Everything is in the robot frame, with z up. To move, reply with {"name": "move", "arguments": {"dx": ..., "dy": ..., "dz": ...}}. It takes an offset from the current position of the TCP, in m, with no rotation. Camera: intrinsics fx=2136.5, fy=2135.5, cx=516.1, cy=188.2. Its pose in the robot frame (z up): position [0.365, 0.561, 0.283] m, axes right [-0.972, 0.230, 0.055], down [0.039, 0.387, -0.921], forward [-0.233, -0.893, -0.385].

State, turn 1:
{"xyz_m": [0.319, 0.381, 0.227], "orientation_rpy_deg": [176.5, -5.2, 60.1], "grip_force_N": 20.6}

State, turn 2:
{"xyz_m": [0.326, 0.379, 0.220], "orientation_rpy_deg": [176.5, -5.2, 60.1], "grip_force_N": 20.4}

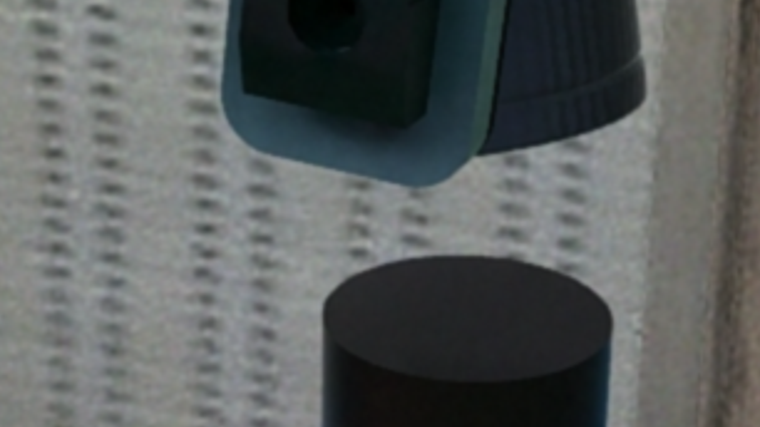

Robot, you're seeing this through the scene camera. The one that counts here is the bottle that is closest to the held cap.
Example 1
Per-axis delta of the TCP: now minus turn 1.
[0.007, -0.002, -0.007]

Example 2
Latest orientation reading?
[176.5, -5.2, 60.1]

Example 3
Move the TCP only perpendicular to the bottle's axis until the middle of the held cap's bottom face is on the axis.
{"name": "move", "arguments": {"dx": -0.001, "dy": 0.000, "dz": 0.000}}
